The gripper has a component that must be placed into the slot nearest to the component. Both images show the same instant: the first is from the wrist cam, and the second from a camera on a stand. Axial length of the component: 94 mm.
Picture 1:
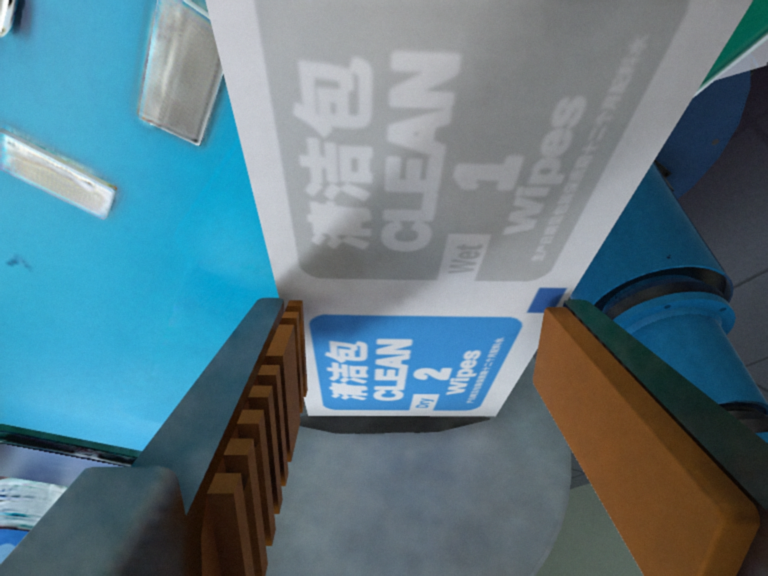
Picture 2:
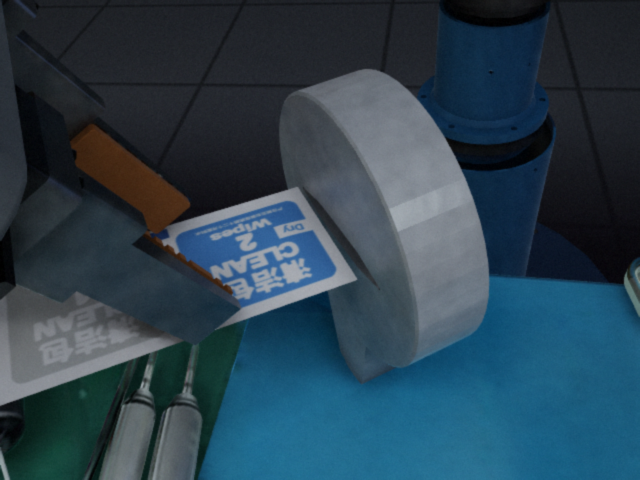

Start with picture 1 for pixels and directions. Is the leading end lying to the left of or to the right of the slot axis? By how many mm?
3.7 mm right
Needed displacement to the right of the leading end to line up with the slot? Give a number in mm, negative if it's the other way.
-3.7
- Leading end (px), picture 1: [402, 415]
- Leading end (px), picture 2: [325, 229]
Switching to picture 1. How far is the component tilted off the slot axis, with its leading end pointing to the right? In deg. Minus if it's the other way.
-3
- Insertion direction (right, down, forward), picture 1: [0.01, 0.65, 0.76]
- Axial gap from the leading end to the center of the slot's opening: 2.5 mm
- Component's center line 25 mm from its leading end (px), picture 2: [246, 254]
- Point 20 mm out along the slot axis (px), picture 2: [277, 259]
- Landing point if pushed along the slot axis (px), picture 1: [402, 419]
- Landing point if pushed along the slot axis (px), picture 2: [332, 226]
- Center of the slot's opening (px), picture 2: [338, 234]
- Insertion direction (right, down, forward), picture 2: [0.89, -0.37, 0.26]
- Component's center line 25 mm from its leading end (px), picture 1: [411, 366]
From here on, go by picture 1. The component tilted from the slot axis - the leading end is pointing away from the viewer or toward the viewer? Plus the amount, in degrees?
3 degrees away
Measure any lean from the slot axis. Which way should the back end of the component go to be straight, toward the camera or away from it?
Away from the camera, by 3°.
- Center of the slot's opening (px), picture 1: [387, 419]
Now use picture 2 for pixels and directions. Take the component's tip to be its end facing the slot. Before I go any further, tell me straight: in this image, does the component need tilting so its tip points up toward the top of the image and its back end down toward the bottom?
Yes
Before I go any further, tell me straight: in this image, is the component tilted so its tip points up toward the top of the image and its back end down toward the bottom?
No
